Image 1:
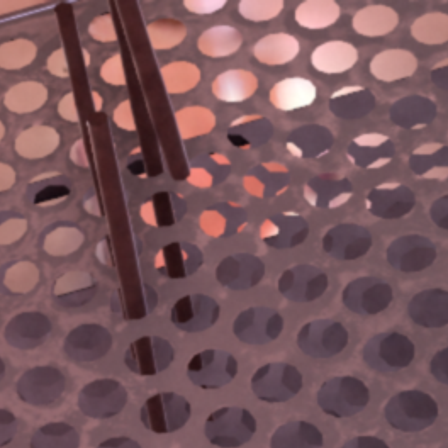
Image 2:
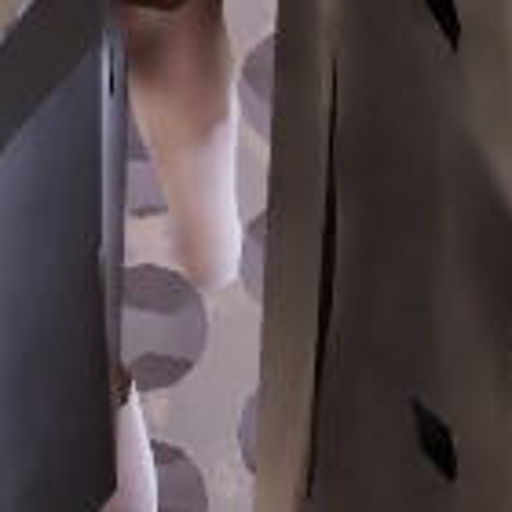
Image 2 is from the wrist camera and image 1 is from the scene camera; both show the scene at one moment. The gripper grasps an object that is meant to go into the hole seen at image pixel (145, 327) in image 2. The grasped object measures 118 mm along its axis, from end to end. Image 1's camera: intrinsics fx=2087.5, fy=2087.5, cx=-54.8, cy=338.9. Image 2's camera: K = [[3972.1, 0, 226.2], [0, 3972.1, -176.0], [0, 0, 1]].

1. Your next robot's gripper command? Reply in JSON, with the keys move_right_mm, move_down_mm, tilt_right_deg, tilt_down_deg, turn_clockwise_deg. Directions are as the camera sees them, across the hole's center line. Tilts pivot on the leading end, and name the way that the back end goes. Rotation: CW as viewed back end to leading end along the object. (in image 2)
{"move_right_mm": -4.3, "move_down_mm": 0.2, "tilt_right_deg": 0, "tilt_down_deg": -5, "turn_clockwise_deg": 0}
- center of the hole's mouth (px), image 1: (179, 260)
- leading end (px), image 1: (180, 172)
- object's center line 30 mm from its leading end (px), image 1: (141, 45)
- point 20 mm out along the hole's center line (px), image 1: (163, 179)
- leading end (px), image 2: (211, 261)
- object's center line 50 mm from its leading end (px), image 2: (197, 178)
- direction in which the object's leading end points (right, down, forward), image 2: [0.01, 0.18, 0.98]
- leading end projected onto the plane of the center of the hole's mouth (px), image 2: (214, 324)
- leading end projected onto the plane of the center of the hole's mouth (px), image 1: (199, 271)

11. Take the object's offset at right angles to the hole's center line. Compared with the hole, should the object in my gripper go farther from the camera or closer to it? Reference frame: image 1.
It should go farther from the camera.
